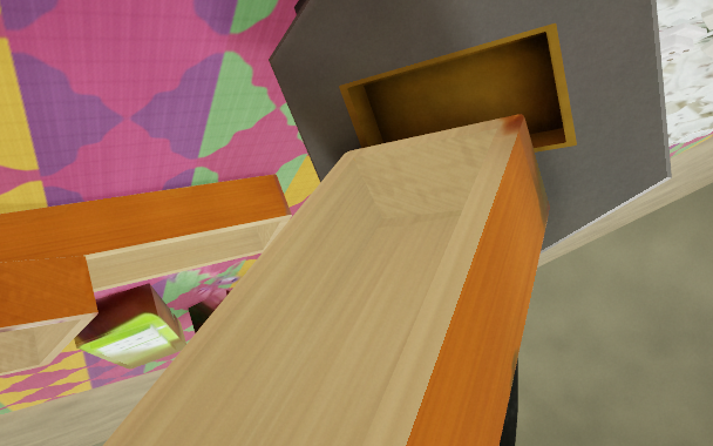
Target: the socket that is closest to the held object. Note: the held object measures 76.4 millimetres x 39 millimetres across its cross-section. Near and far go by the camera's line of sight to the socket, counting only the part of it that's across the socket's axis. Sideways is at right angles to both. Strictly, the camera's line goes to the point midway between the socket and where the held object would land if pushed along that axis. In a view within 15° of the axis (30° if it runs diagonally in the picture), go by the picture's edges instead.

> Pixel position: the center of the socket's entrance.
(450, 113)
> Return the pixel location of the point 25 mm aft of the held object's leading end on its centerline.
(422, 212)
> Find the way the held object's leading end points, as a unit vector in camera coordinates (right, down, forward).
[0.40, -0.60, 0.69]
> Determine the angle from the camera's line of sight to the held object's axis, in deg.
37 degrees
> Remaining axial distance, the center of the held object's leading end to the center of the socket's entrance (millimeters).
7.5 mm
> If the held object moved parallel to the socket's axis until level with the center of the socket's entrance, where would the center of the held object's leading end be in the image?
(446, 167)
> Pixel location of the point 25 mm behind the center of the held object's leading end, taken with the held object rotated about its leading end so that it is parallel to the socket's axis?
(425, 206)
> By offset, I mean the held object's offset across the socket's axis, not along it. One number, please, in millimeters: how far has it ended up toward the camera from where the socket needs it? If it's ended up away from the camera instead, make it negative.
-21.7 mm
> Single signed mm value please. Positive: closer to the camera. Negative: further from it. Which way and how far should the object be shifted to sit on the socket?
21.7
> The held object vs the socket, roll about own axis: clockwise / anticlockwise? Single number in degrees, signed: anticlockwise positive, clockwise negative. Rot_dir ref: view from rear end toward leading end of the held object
2
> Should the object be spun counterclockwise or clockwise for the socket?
Clockwise
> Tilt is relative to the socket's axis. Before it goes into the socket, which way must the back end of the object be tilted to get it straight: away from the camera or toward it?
The back end must be tilted 7° toward the camera.
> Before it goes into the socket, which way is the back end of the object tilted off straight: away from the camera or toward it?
The back end is tilted 7° away from the camera.
